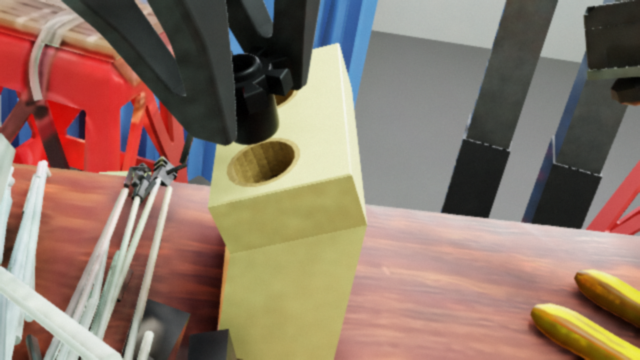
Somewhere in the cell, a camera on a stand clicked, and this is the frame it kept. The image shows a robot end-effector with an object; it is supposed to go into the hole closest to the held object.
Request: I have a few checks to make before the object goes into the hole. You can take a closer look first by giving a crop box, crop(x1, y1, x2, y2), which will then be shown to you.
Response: crop(160, 60, 350, 250)
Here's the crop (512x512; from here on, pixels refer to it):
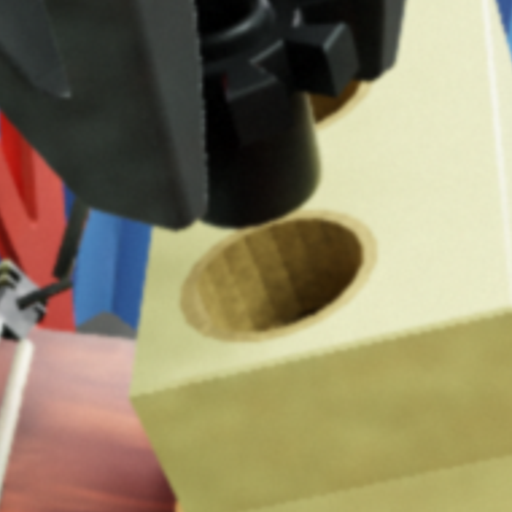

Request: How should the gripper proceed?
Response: Tilt the object's rear end 5° left, pivoting on its leading end. Shift the object 4.0 mm to the far side. Then slide it straight in.

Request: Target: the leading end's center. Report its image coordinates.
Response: (255, 192)

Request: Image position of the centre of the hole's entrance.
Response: (278, 273)

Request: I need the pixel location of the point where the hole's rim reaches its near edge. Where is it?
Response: (297, 322)

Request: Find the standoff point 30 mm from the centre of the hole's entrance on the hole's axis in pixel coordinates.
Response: (180, 25)

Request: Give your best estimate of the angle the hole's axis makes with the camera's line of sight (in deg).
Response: 55°

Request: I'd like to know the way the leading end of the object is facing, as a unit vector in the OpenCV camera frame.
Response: [0.18, 0.78, 0.60]

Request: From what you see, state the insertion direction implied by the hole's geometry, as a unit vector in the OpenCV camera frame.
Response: [0.26, 0.75, 0.61]

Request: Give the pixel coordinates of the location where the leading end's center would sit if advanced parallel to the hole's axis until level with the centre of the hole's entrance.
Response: (294, 291)

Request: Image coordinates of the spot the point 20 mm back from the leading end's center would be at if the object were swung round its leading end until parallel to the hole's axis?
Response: (187, 17)
